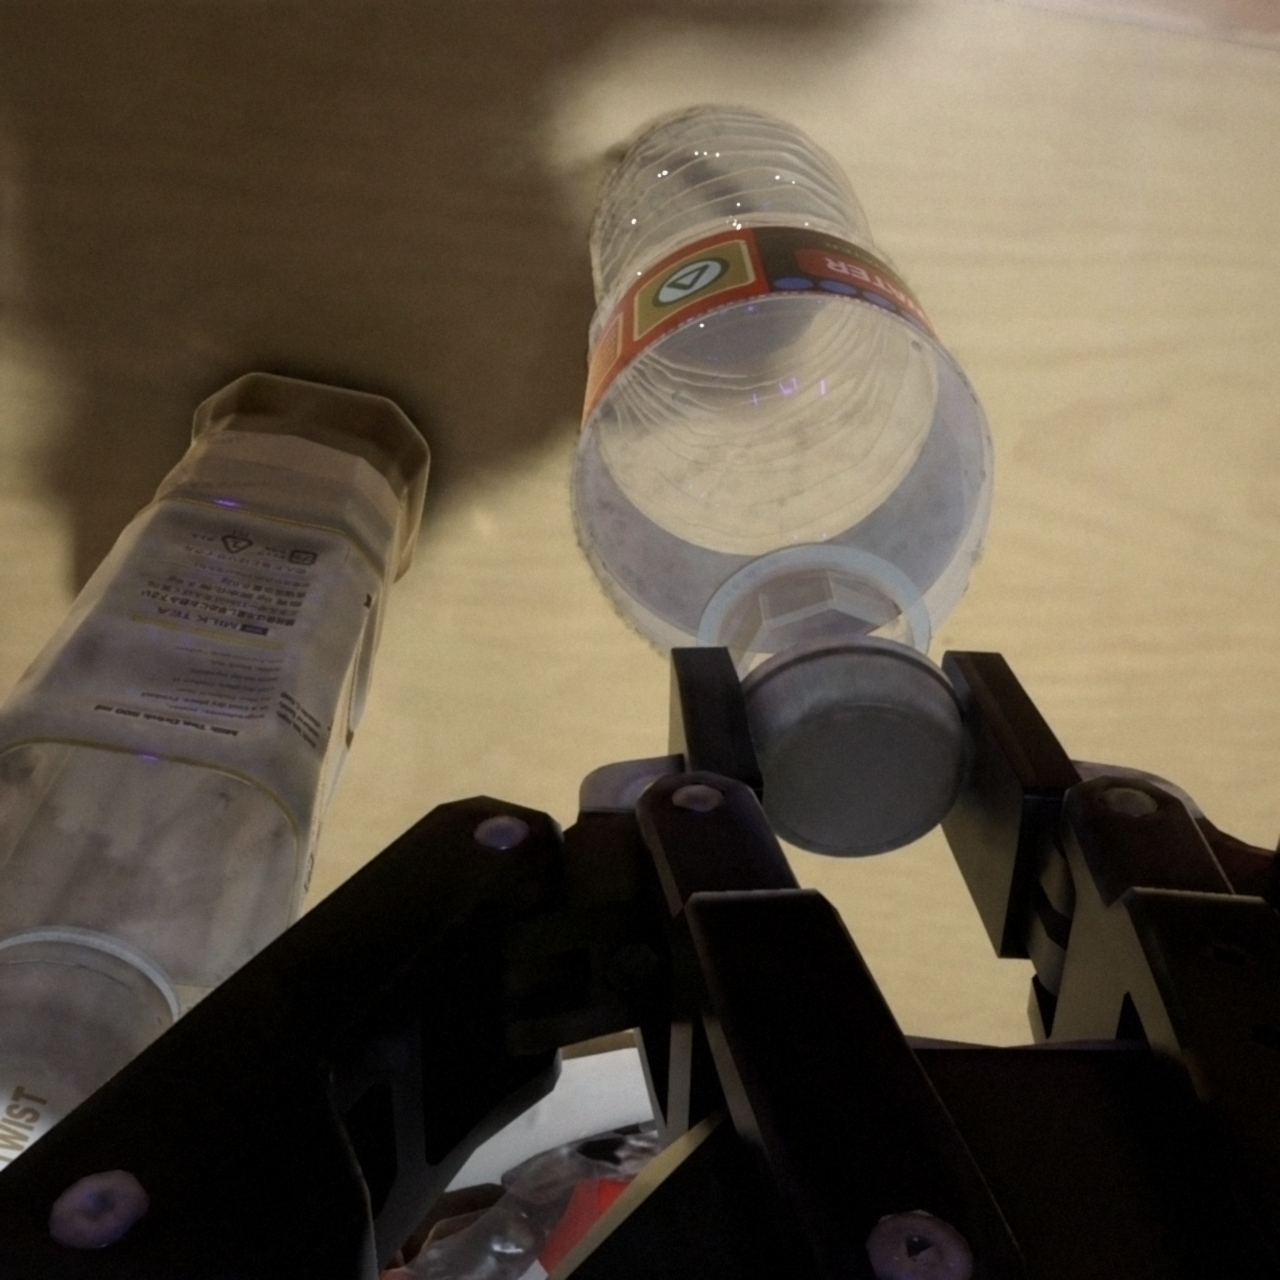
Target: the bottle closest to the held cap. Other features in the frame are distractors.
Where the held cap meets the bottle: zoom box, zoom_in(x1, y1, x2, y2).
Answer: zoom_in(610, 480, 1030, 900)
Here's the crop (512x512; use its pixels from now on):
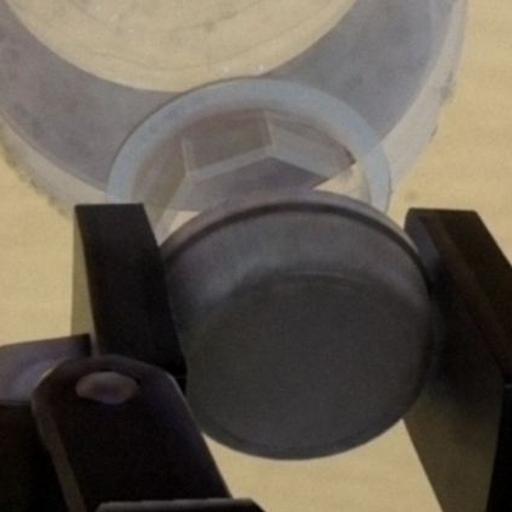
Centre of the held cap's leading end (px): [279, 301]
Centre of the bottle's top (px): [262, 243]
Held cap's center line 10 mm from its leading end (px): [294, 361]
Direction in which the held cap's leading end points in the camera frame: [-0.01, -0.52, 0.85]
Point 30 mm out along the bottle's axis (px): [305, 434]
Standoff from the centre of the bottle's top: 7.5 mm
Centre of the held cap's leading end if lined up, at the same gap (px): [272, 285]
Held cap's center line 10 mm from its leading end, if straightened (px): [293, 363]
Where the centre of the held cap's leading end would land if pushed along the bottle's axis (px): [270, 259]
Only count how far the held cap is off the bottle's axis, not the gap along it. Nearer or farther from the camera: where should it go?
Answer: nearer
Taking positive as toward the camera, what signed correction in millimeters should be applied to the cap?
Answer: +2.2 mm
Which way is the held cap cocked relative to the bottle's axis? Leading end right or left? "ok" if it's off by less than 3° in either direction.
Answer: ok
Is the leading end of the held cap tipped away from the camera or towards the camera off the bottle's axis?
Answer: Away
